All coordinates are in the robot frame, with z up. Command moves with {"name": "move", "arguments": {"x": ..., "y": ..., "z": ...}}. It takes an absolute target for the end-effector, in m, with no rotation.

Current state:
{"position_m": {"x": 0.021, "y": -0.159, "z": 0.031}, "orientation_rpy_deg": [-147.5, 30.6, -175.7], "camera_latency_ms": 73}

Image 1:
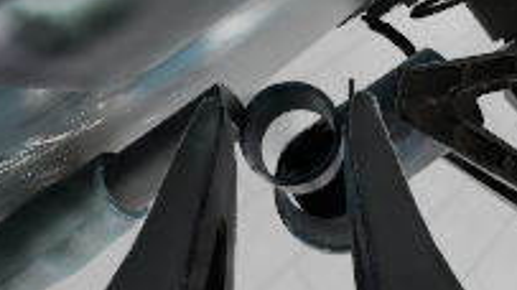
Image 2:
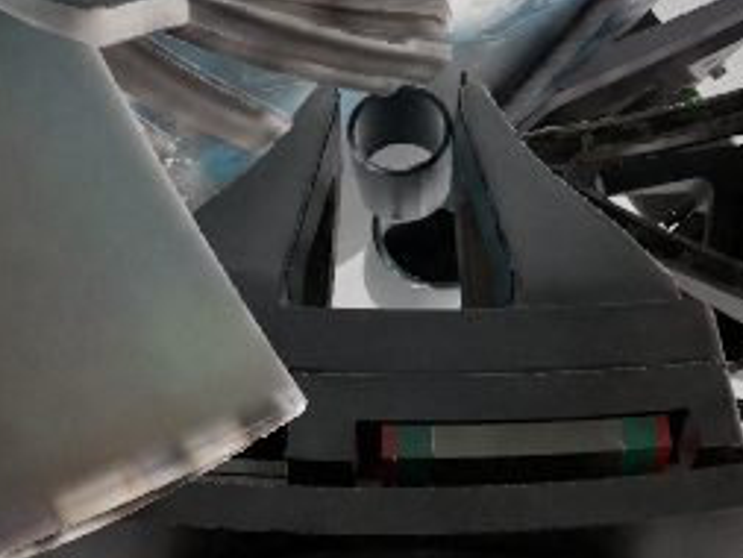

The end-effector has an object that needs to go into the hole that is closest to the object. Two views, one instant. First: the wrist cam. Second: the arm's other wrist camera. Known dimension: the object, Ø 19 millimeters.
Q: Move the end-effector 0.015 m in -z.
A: {"name": "move", "arguments": {"x": 0.021, "y": -0.159, "z": 0.016}}
